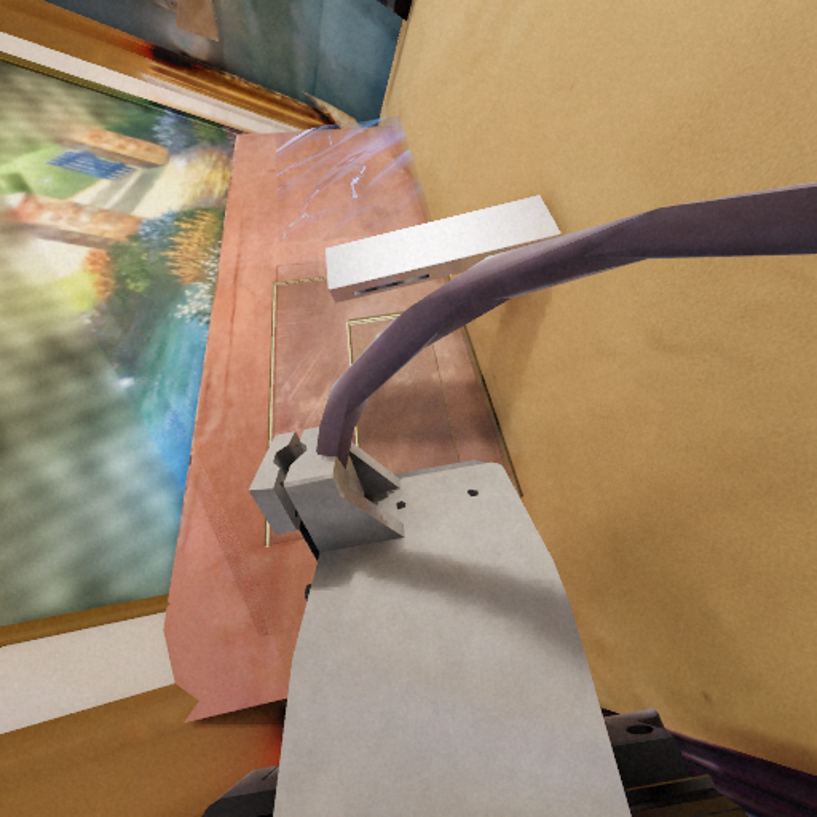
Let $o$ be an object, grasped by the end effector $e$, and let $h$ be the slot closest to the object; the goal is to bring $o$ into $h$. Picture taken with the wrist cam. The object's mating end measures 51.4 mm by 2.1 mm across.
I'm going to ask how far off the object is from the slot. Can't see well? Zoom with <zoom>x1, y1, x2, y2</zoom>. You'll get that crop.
<zoom>270, 180, 570, 480</zoom>
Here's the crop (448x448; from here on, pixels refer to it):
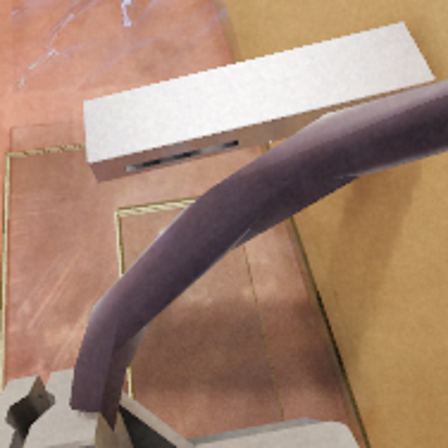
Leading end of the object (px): (174, 200)
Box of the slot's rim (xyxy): [124, 139, 238, 171]
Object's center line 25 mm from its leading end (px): (181, 248)
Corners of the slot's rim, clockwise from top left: (124, 167), (238, 139), (238, 145), (126, 171)
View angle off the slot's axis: 43°
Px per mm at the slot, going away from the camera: 1.8
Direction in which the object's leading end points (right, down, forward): [-0.15, -0.92, 0.37]
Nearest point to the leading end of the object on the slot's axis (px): (188, 194)
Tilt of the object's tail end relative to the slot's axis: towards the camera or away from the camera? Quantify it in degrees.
2° away
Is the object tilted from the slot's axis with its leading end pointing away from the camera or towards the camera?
Towards
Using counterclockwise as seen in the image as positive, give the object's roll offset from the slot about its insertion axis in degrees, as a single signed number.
-4
